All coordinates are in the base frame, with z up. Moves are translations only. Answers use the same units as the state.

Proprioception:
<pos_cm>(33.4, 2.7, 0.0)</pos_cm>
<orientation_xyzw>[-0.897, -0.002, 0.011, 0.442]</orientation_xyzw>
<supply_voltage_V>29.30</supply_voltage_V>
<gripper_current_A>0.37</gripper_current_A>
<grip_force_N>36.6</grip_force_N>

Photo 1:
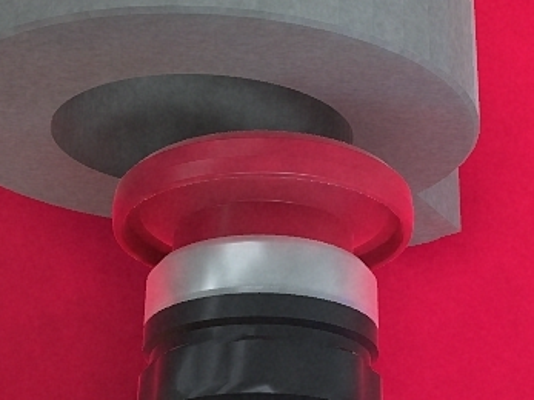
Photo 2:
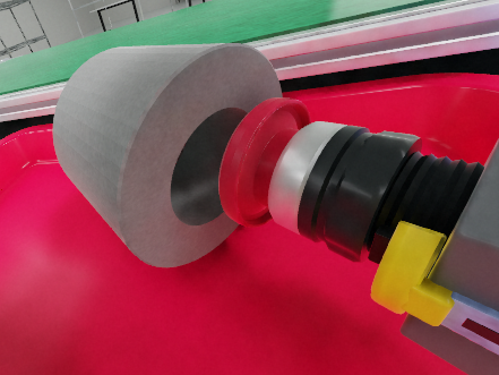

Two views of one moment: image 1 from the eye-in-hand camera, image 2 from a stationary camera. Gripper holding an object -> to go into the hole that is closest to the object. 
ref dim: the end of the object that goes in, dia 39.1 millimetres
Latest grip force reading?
36.6 N
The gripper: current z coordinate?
0.0 cm
